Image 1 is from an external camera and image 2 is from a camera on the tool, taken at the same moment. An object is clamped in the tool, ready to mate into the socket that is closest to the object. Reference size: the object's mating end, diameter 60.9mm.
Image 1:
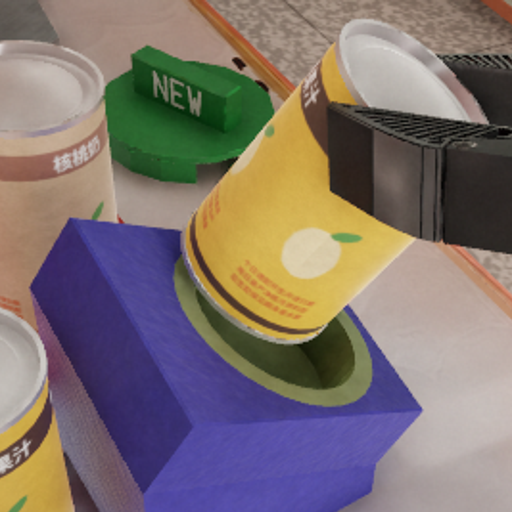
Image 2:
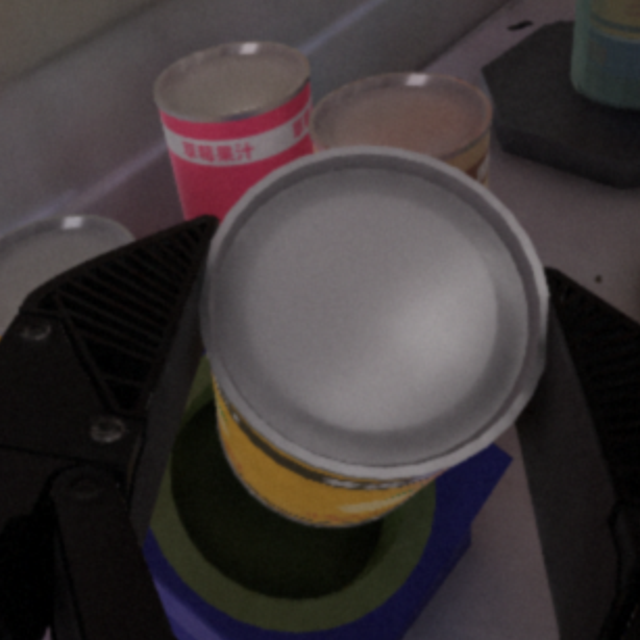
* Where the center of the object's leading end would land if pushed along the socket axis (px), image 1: (249, 284)

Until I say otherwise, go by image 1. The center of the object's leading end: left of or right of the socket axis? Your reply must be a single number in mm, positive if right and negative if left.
-15.6

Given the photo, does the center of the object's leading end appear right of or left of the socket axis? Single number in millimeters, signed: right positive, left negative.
-15.6
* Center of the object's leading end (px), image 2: (329, 411)
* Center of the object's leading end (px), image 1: (258, 272)
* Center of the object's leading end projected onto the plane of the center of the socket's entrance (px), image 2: (324, 417)
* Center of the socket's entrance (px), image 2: (290, 471)
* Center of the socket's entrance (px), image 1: (278, 320)
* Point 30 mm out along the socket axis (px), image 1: (323, 260)

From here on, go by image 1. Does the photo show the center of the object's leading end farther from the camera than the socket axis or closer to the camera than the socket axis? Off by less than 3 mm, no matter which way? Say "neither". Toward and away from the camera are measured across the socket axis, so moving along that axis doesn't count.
Farther

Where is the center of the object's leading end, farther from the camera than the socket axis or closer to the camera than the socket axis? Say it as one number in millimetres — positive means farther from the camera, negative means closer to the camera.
9.5

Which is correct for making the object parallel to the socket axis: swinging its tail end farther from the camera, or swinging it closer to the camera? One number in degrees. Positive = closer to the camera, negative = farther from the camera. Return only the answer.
-8.7
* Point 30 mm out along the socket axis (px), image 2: (315, 440)
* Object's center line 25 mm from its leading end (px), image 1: (297, 230)
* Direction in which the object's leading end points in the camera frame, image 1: [-0.64, 0.52, 0.56]
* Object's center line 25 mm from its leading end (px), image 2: (337, 389)
